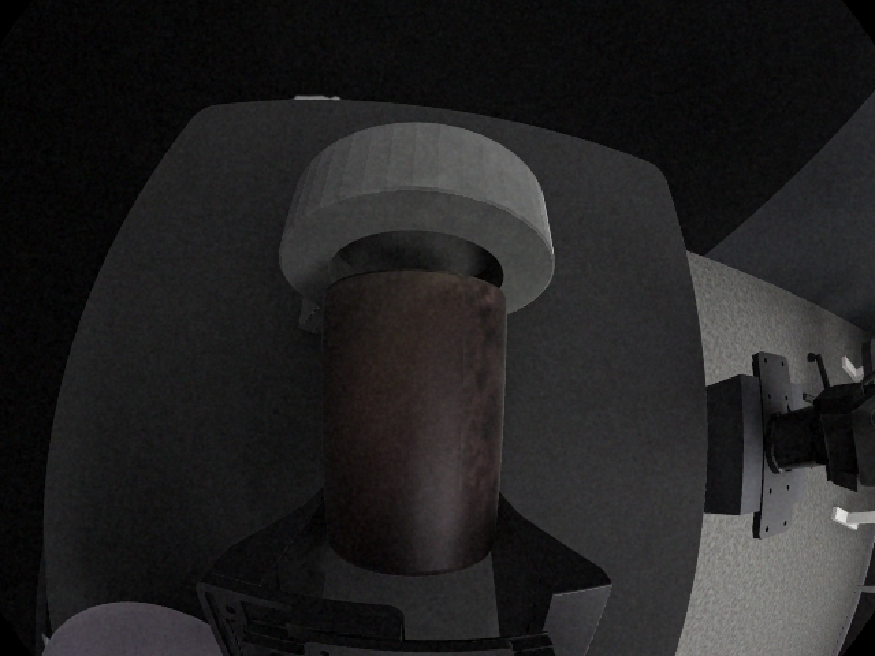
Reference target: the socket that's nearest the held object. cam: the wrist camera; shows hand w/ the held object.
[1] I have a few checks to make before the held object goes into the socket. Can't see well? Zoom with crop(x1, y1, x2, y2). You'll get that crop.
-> crop(180, 90, 720, 630)
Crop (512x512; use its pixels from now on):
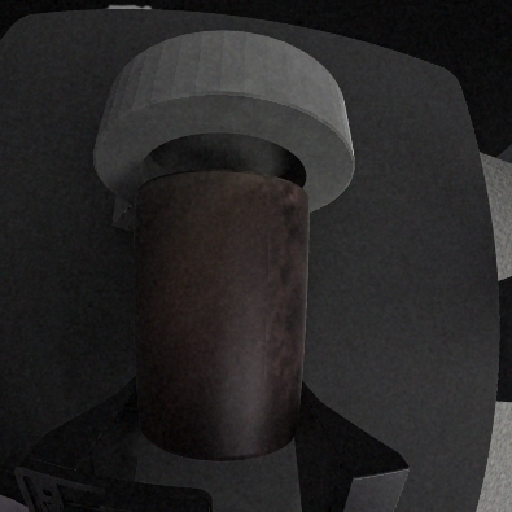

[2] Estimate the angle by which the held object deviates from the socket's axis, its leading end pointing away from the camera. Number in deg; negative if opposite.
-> -7

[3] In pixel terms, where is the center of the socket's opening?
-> [223, 181]

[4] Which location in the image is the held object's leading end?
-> [222, 200]

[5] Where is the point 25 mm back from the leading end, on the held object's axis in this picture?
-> [220, 253]

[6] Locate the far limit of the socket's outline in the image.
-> [221, 213]

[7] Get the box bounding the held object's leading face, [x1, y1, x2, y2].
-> [136, 167, 309, 221]

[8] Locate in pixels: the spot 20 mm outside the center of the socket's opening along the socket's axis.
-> [221, 219]

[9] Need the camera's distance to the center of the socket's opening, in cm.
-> 16.8 cm

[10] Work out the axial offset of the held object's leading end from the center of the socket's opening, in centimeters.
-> 1.21 cm

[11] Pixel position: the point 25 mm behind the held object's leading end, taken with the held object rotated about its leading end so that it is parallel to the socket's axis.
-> [220, 252]
